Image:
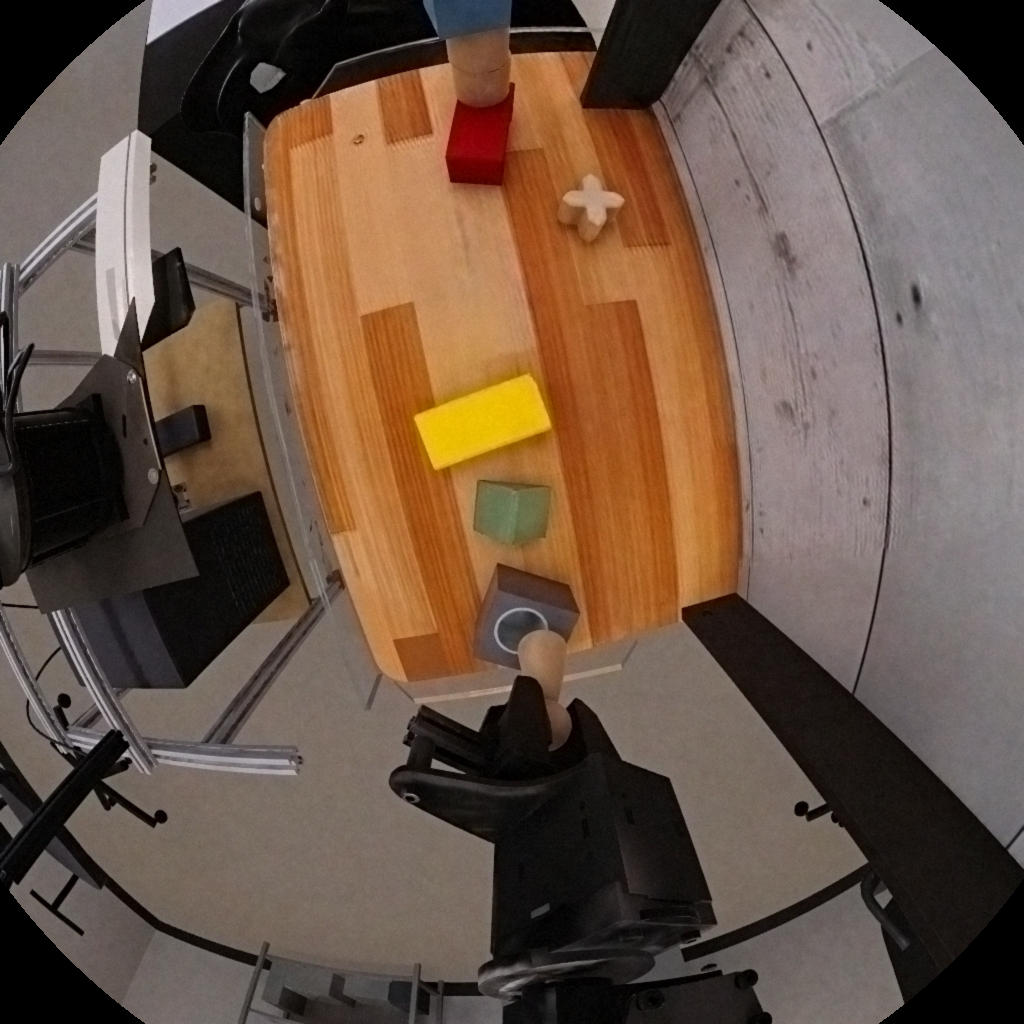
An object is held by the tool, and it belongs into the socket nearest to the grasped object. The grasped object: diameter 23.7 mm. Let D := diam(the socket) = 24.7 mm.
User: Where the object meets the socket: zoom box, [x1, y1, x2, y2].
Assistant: [460, 560, 600, 700]
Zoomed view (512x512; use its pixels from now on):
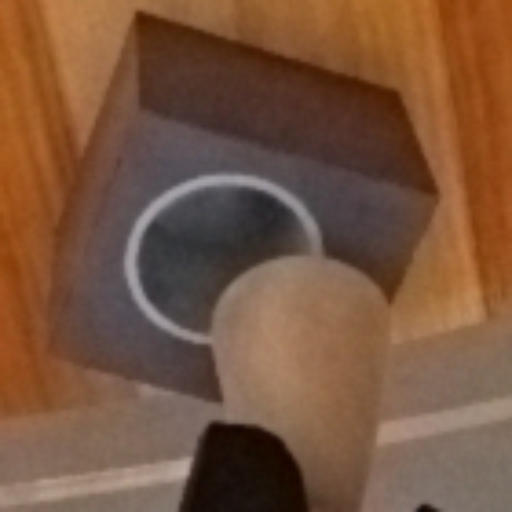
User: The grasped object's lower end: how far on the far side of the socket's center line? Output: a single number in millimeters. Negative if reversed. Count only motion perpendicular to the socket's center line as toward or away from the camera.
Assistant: 2
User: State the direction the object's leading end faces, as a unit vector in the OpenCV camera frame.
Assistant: [0.04, -0.30, 0.95]
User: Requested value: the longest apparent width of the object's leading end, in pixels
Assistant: 182
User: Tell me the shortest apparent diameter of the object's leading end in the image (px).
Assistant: 145
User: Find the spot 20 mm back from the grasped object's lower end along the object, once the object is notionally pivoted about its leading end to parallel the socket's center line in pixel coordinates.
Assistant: (318, 416)
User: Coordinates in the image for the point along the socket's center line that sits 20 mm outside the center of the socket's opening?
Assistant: (233, 337)
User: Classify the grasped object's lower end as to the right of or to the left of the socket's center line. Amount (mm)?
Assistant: 9 mm right
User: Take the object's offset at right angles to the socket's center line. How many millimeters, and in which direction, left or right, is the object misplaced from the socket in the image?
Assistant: 9 mm, right
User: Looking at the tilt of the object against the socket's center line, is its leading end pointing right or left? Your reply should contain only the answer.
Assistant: right
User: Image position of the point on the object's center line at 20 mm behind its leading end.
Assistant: (305, 425)
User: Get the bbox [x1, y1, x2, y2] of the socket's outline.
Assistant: [136, 184, 312, 336]
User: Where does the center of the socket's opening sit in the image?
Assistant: (224, 262)
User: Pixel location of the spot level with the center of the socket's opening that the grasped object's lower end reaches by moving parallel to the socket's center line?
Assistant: (288, 262)
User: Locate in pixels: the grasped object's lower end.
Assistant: (301, 330)
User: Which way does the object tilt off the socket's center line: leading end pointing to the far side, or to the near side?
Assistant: near side
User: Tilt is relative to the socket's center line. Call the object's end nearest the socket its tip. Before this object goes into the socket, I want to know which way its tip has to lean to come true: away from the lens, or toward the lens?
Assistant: Away from the lens
